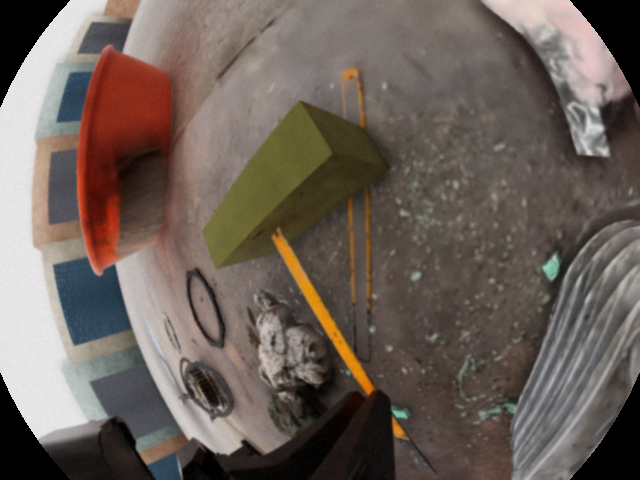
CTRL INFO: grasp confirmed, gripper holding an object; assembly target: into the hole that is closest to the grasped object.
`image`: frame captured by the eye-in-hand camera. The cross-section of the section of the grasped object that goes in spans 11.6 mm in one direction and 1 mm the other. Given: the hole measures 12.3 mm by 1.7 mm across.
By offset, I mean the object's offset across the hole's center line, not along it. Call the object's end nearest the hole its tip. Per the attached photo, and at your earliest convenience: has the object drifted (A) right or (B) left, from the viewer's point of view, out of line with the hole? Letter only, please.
A
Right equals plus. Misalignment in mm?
7.6 mm
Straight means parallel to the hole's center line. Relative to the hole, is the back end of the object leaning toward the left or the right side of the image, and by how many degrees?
Toward the right side, 5 degrees
